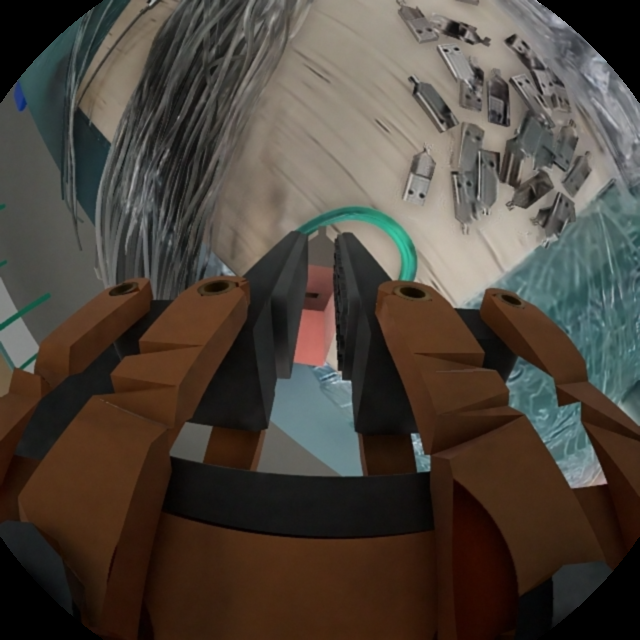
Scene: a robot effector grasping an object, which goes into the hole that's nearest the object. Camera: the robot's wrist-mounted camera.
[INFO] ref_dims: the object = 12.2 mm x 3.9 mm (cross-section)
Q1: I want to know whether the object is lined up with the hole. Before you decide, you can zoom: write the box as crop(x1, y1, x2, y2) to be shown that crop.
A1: crop(270, 210, 370, 310)
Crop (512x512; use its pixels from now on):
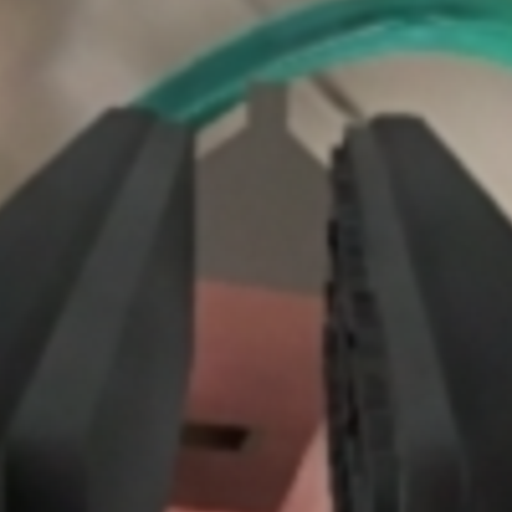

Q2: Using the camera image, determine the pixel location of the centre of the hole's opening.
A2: (170, 432)

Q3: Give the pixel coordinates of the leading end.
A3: (259, 300)

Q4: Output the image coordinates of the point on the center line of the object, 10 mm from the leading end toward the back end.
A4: (261, 194)

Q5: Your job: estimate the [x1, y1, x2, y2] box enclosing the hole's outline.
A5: [88, 415, 251, 451]

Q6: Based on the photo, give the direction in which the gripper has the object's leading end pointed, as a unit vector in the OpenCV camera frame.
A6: [-0.02, 0.70, 0.71]

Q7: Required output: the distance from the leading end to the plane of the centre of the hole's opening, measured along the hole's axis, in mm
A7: 11.5 mm

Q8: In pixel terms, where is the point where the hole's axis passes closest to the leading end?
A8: (167, 302)

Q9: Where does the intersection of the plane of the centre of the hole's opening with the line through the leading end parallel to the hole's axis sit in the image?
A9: (258, 428)

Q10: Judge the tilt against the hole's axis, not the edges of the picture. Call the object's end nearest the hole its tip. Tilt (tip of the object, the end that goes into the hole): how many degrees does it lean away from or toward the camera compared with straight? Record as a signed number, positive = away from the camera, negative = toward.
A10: 16°

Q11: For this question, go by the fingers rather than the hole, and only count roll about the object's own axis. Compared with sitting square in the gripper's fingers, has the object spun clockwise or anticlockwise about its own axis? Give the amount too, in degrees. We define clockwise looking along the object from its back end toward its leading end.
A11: Clockwise, 11 deg

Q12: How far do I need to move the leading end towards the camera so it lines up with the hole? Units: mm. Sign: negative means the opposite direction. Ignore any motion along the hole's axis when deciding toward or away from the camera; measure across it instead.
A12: 0.6

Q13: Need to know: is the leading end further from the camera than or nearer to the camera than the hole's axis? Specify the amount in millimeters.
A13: Further, 0.6 mm

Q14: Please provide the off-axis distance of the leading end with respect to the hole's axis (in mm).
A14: 7.4 mm
